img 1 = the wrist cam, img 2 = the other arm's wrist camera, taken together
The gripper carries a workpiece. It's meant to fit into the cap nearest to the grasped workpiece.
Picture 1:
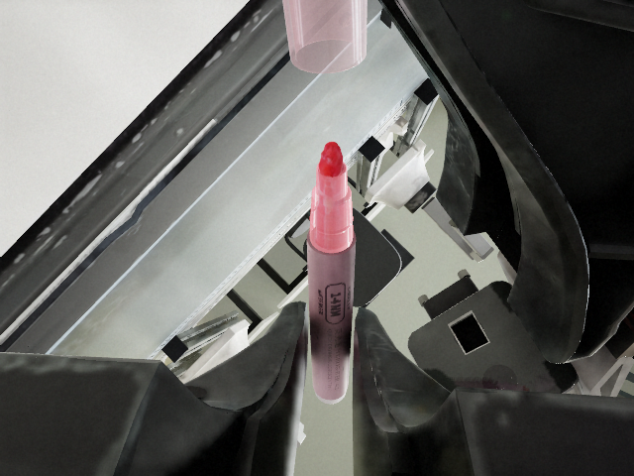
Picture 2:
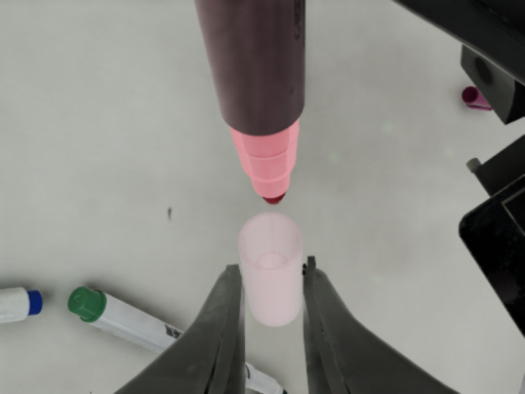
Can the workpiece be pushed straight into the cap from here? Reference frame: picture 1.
No. Swing the workpiece's rear end 3° to the right, pivoting on its leading end. Then guide it straight in.
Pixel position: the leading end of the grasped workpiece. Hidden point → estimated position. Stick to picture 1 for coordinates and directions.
[332, 142]
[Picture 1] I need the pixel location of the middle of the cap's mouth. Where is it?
[328, 54]
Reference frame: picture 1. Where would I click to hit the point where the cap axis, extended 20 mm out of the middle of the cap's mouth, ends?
[334, 152]
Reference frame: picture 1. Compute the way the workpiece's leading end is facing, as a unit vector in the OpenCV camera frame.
[-0.02, -0.68, -0.74]
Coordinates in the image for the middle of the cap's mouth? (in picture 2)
[270, 241]
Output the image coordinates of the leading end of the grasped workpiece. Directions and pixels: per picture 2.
[274, 200]
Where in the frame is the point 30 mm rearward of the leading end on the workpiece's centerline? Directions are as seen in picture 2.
[262, 83]
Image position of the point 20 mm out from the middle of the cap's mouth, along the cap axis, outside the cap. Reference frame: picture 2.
[265, 194]
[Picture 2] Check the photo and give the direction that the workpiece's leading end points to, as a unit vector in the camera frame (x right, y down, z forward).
[0.07, 0.49, 0.87]
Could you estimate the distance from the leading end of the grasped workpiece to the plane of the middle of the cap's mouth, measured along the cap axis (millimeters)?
16.5 mm
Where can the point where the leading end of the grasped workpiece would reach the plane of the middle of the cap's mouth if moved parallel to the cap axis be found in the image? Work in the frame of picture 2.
[277, 238]
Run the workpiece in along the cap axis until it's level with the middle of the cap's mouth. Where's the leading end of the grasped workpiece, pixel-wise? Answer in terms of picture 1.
[327, 59]
